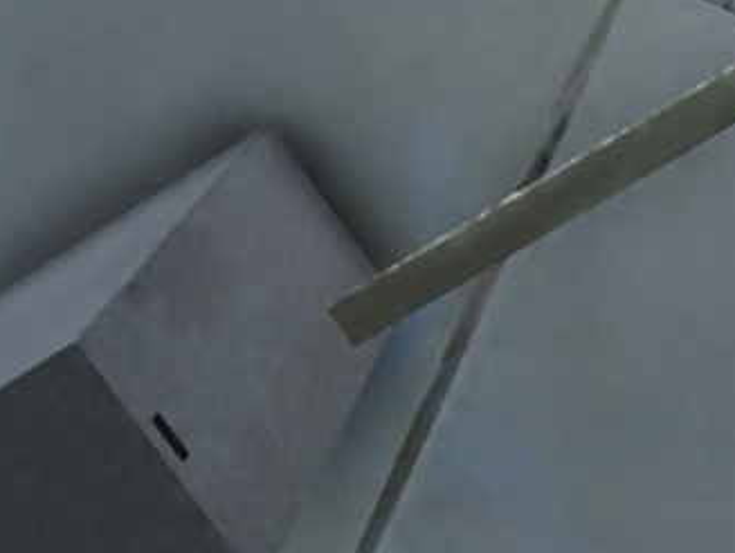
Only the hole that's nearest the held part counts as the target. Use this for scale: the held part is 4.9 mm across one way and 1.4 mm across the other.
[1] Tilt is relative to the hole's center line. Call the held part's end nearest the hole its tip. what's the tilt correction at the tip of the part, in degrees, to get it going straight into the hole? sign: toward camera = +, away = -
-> -2°

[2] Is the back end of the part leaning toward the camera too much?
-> No

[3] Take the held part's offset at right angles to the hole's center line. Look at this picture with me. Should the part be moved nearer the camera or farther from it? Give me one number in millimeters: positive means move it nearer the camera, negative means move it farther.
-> -1.9 mm

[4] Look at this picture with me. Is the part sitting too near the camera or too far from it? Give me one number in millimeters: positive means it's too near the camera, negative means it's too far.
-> +1.9 mm
